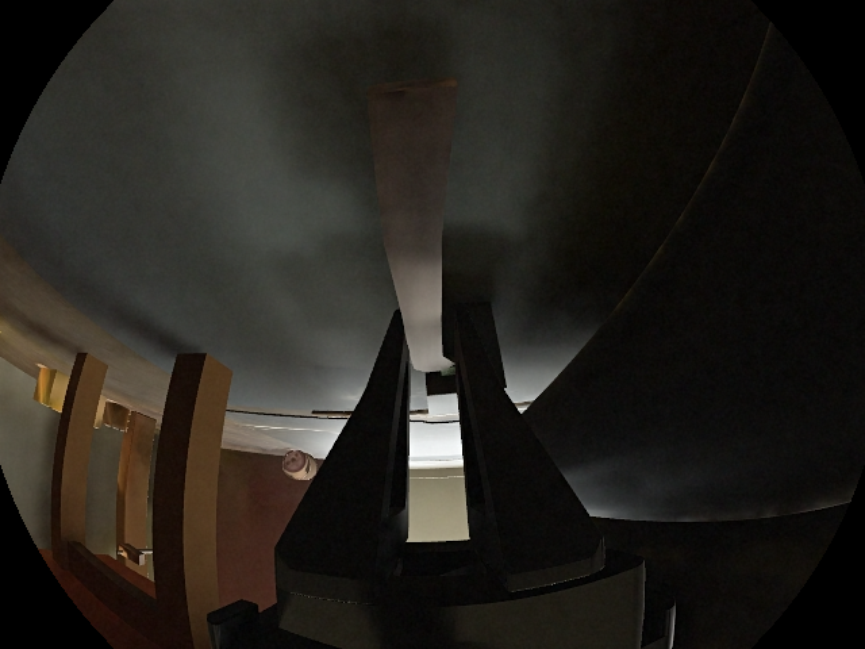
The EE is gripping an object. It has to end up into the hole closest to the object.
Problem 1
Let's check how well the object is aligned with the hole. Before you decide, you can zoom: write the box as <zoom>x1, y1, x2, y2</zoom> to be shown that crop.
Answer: <zoom>350, 260, 500, 410</zoom>
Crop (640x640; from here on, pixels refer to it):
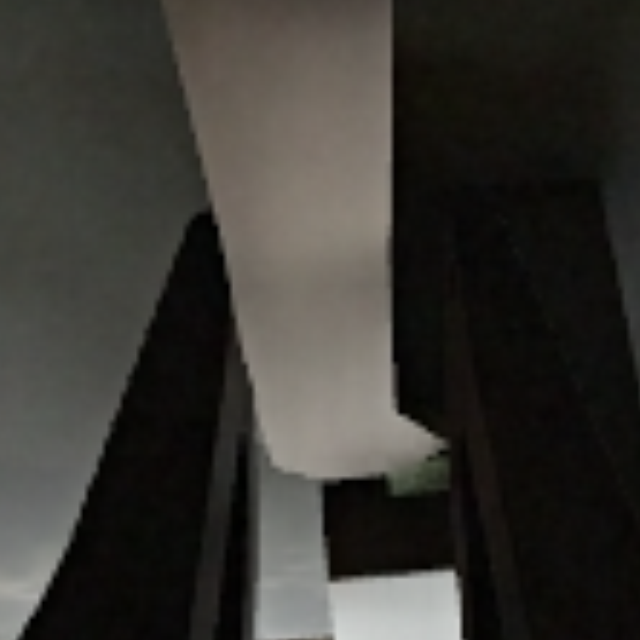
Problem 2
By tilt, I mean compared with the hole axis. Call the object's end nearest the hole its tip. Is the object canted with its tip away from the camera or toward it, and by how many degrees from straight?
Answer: Tip away from the camera, 7°
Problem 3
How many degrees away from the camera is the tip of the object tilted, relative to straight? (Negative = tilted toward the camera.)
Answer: 7°
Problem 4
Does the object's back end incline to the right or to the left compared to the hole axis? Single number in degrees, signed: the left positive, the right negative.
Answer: -1
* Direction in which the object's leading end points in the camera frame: [0.01, 0.38, 0.93]
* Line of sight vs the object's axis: 14°
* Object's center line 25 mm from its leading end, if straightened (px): [353, 361]
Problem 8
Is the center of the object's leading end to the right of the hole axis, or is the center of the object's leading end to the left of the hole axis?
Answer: Left
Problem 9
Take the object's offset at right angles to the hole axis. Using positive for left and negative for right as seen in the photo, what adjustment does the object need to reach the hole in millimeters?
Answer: -12.0 mm
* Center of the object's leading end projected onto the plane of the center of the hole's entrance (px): [358, 488]
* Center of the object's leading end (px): [357, 466]
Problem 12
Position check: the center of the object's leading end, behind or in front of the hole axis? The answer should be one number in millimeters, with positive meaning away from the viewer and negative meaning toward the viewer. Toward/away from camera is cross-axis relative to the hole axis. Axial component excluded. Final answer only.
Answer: -2.9
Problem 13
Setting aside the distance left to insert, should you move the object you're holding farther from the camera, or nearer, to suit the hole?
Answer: Farther
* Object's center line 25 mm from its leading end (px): [356, 395]
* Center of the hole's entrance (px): [471, 471]
